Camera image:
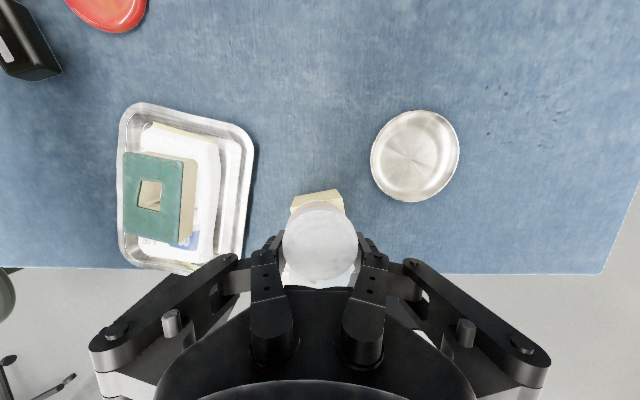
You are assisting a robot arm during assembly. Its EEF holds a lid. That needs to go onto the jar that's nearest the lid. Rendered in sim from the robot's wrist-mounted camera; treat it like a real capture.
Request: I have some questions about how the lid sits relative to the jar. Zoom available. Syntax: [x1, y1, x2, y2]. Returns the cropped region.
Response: [220, 120, 480, 380]
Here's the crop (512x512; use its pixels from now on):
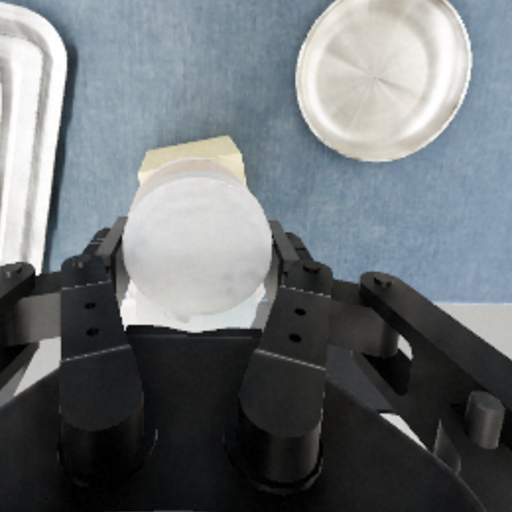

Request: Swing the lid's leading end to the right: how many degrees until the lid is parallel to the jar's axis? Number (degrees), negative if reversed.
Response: -3

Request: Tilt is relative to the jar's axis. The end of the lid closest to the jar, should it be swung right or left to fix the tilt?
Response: It should be swung left.

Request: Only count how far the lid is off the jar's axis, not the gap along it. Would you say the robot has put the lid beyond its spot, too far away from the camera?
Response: No

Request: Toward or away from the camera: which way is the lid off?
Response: Toward the camera

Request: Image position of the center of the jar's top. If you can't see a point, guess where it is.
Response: [196, 305]

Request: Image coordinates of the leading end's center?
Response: [197, 237]

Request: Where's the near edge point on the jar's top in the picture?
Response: [191, 249]

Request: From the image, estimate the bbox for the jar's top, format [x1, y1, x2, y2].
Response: [134, 249, 257, 358]

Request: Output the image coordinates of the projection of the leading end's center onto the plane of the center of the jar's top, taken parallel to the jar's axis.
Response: [197, 235]

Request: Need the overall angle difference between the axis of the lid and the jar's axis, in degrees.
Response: 3°
